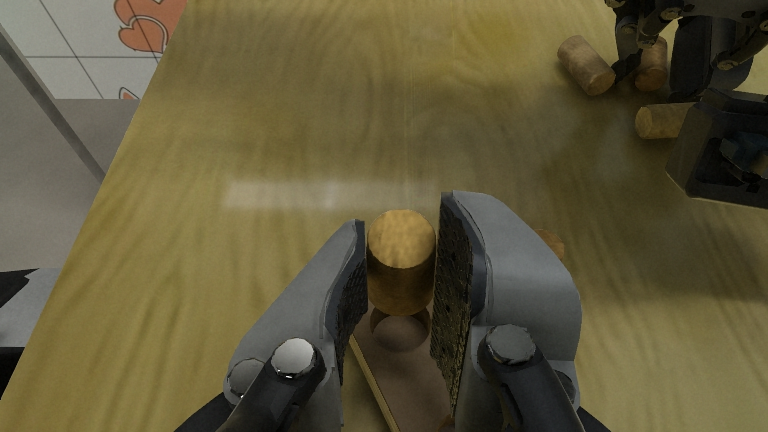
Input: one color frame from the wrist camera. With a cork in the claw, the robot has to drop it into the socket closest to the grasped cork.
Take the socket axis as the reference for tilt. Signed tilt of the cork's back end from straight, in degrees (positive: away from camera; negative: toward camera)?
-6°

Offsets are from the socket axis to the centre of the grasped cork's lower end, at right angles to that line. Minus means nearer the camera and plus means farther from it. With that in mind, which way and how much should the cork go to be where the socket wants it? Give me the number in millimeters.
+3.7 mm

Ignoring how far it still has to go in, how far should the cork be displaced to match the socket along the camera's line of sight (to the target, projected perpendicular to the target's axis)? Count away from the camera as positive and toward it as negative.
+3.7 mm

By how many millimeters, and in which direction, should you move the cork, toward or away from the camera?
3.7 mm away from the camera
